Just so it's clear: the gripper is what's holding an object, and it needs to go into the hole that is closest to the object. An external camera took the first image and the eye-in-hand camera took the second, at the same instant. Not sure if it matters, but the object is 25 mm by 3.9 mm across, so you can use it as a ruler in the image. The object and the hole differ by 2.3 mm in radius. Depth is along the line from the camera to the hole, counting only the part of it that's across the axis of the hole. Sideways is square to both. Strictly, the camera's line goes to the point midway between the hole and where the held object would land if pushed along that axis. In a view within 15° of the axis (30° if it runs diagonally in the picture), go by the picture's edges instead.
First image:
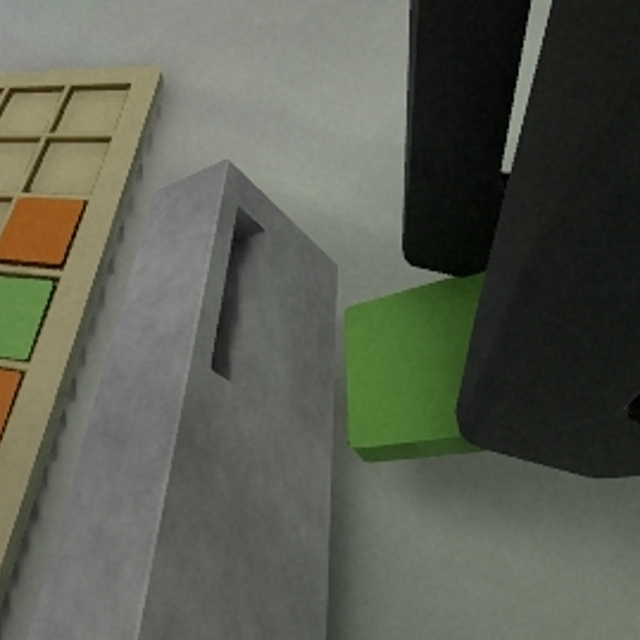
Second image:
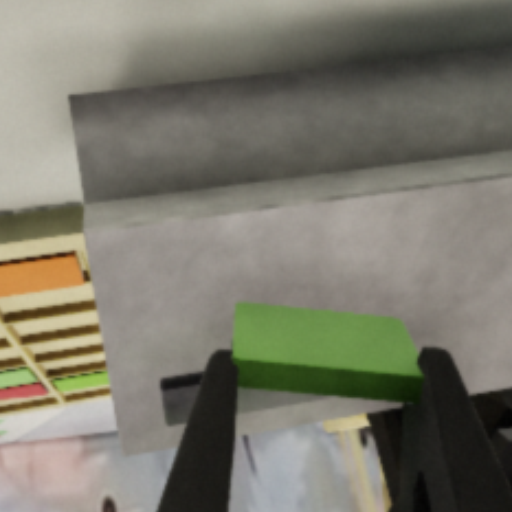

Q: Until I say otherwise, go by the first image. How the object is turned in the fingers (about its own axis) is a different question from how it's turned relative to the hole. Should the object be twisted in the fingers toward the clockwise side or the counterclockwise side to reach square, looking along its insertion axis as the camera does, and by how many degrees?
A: the counterclockwise side, 2 degrees

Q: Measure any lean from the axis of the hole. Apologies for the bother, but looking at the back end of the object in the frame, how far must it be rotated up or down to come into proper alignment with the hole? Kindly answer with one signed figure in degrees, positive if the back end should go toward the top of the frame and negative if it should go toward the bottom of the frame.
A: -7°

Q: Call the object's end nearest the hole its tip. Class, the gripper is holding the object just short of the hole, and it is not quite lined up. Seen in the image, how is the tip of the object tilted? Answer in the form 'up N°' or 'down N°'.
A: down 7°

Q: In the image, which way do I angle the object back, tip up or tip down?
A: Tip up

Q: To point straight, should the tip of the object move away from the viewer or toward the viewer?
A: away

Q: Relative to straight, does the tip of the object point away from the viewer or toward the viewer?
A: toward

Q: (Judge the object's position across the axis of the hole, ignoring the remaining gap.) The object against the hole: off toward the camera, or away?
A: away

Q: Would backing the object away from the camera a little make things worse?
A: Yes

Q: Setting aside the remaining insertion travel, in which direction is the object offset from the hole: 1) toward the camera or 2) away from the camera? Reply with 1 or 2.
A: 2

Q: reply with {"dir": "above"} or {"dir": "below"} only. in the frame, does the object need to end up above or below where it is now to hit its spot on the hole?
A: {"dir": "above"}

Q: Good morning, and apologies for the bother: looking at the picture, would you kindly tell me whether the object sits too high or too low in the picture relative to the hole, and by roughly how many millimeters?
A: Too low, by 15.1 mm

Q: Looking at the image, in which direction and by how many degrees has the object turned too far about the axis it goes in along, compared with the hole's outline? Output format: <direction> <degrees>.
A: clockwise 12

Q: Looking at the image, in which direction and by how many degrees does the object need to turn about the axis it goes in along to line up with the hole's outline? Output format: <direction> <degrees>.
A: counterclockwise 12
